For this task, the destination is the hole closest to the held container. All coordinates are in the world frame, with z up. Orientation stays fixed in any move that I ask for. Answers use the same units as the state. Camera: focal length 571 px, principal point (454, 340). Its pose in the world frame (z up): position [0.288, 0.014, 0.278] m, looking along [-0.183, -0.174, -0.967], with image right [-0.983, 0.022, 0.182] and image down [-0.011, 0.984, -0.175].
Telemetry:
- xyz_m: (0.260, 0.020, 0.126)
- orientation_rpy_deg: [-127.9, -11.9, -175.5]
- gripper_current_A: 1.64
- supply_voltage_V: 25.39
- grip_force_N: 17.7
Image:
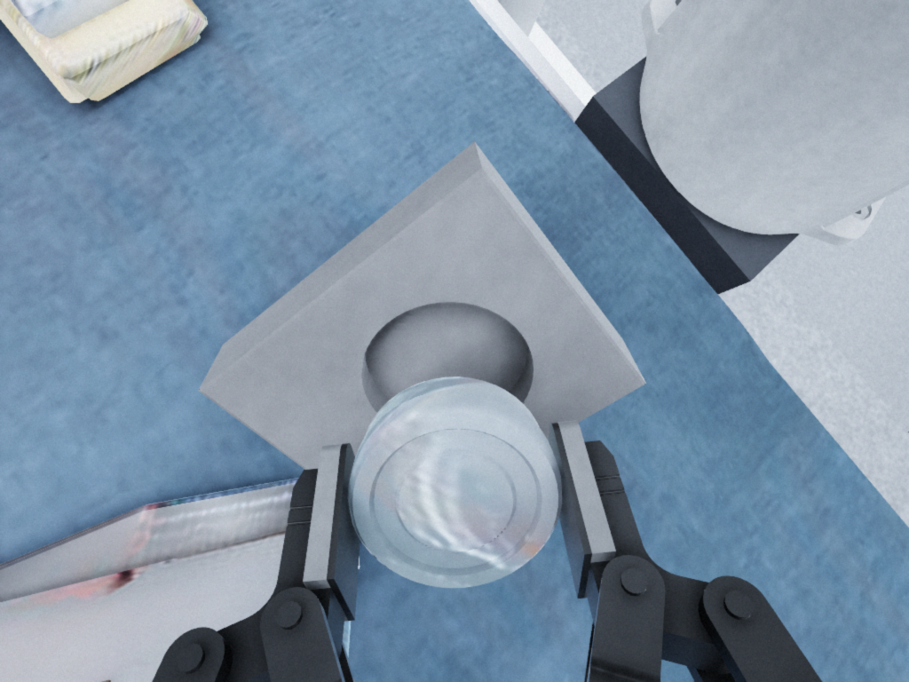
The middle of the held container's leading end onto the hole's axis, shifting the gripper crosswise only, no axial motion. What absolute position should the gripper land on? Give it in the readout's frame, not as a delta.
(0.260, 0.020, 0.126)

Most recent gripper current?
1.64 A
